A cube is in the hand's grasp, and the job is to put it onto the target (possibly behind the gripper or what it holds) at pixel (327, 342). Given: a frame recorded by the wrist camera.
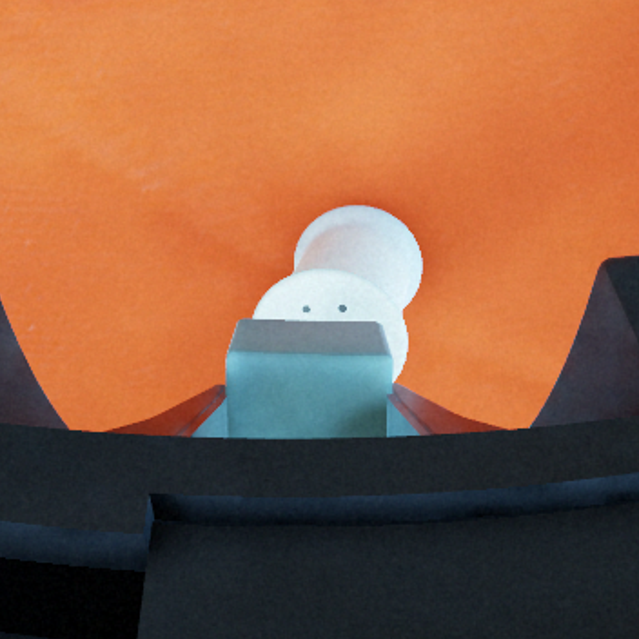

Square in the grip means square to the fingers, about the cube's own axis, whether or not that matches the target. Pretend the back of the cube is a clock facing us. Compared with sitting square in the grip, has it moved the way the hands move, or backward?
It has moved the way the hands move, 2°.

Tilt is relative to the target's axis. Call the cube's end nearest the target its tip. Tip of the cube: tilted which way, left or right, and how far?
6° to the left

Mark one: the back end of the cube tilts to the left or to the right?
right

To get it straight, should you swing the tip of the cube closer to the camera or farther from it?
closer

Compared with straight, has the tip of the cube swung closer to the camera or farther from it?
farther

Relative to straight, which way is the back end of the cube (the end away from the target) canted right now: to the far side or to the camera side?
Camera side
